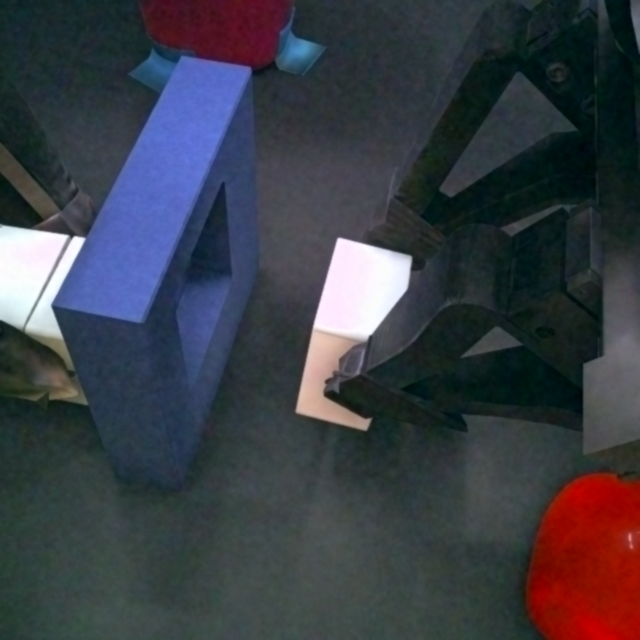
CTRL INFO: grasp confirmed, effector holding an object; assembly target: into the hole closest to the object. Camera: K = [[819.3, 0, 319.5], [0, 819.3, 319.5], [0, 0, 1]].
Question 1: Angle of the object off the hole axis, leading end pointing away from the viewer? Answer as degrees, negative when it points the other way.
-4

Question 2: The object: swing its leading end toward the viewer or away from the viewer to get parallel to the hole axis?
Away

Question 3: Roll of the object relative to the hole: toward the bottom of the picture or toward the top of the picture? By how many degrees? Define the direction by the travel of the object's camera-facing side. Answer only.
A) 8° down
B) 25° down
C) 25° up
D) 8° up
D

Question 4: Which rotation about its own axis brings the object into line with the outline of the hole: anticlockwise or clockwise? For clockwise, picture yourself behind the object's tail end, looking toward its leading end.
Anticlockwise

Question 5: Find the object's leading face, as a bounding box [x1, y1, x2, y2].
[293, 232, 338, 417]

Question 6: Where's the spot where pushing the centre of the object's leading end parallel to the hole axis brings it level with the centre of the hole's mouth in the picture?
(210, 304)

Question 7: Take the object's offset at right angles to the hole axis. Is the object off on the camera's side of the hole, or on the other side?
the other side

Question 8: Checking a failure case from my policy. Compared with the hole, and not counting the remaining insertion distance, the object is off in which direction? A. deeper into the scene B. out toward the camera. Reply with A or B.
A

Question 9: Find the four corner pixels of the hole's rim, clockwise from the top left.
(224, 175), (232, 279), (190, 395), (173, 298)

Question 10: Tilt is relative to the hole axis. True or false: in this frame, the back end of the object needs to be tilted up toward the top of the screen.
True

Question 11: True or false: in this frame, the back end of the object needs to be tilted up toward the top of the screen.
True

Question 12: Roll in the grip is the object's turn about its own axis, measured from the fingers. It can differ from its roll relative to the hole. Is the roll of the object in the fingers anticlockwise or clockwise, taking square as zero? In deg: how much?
Clockwise, 9°

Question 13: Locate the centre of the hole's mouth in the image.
(206, 287)

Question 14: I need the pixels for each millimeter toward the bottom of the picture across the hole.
3.7

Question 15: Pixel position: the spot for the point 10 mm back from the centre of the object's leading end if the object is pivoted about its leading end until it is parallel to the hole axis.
(351, 331)

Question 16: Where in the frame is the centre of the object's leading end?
(316, 324)

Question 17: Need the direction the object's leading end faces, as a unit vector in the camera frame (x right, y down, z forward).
[-0.97, -0.24, 0.02]

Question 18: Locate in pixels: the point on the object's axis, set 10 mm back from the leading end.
(351, 333)

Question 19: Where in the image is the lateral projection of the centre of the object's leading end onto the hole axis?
(316, 308)
